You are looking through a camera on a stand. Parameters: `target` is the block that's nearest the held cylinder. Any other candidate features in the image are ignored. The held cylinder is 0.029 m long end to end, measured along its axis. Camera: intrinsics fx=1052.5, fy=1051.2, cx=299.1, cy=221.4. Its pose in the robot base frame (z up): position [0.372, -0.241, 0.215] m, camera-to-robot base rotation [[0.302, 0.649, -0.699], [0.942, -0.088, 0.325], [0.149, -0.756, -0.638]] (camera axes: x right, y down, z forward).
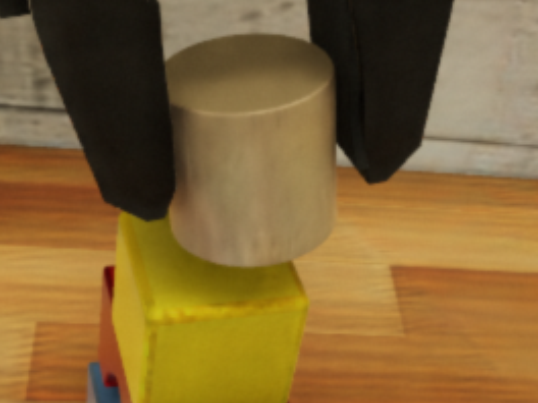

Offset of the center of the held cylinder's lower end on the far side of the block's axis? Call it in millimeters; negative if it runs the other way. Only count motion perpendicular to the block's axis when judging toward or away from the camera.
1.7
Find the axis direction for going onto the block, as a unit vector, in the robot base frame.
[0.00, 0.00, -1.00]
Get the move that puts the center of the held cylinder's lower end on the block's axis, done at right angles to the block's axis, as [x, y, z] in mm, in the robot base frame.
[-0.7, -6.8, 0.0]
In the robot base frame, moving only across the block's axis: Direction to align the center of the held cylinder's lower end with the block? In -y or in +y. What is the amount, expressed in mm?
-y, 6.8 mm
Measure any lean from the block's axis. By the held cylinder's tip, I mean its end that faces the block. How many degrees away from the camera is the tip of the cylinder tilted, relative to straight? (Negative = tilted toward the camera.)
-6°
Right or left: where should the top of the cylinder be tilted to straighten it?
right
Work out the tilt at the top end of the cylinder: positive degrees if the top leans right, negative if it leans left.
-11°
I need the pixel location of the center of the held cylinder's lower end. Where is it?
(254, 220)
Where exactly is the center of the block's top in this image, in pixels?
(211, 251)
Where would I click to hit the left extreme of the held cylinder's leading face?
(171, 220)
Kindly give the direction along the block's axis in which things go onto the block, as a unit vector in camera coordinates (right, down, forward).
[-0.15, 0.76, 0.64]
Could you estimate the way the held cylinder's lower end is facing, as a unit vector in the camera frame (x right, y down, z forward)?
[0.03, 0.83, 0.55]
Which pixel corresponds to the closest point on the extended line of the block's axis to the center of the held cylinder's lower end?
(215, 220)
